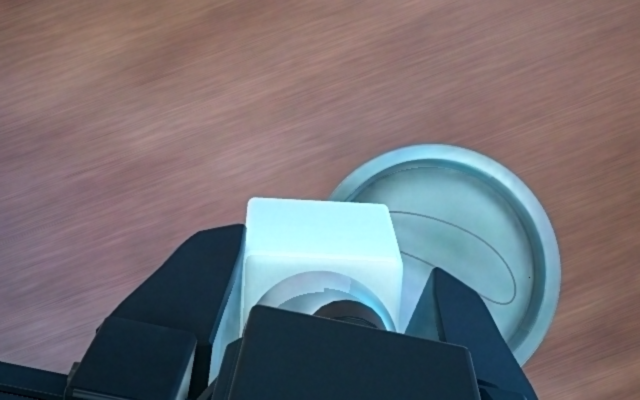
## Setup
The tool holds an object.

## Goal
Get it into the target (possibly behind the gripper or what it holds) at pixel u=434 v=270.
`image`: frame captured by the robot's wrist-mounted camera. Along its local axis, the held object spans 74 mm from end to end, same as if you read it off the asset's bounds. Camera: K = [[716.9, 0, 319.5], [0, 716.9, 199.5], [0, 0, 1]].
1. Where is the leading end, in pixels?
[314, 272]
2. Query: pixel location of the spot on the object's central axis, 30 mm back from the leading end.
[316, 300]
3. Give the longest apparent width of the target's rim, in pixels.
227 px
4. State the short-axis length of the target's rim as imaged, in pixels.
222 px
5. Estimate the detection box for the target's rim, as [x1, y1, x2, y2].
[321, 159, 545, 384]
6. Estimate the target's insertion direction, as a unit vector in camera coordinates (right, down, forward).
[-0.02, 0.07, 1.00]
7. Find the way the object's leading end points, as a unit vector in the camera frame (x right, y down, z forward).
[-0.02, -0.10, 0.99]
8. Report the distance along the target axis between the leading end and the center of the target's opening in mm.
Unclear when looking along the axis: about 0 to 13 mm. A look from the side would settle it.
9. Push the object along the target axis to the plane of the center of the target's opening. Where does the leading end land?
[314, 271]
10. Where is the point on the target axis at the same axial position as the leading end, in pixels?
[437, 271]
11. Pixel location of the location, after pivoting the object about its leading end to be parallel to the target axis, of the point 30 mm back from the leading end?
[316, 276]
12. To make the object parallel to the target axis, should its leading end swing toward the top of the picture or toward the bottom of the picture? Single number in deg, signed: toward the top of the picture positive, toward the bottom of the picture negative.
-9.8
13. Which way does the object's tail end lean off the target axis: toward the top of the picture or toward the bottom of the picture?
Down
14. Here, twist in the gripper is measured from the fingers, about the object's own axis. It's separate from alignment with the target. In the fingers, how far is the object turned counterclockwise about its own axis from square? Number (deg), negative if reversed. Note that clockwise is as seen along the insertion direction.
+9.1
